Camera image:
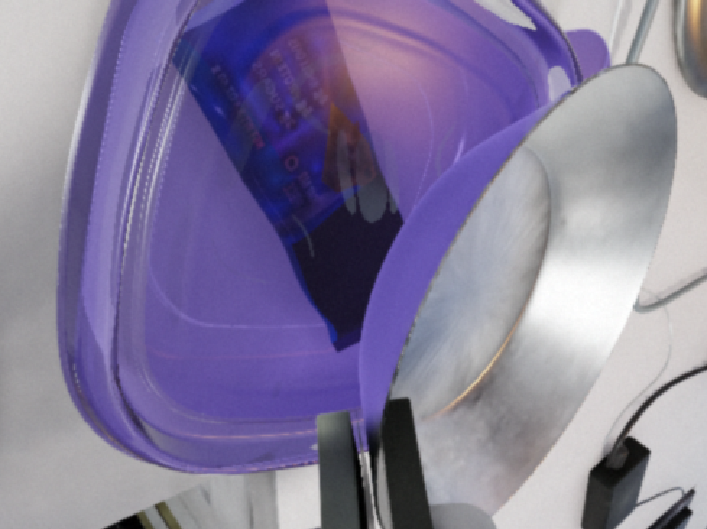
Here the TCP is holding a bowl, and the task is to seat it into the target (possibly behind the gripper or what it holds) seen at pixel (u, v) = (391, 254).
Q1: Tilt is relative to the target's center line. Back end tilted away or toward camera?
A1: away
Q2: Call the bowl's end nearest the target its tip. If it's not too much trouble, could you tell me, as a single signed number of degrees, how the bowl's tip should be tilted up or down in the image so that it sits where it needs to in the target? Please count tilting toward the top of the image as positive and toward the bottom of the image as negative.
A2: +6°
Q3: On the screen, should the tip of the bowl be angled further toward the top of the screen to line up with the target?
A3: Yes
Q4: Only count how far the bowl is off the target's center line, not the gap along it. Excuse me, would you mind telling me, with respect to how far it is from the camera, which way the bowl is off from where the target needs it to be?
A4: Too far from the camera
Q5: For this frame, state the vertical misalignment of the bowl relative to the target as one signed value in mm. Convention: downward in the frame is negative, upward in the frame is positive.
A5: +2.8 mm
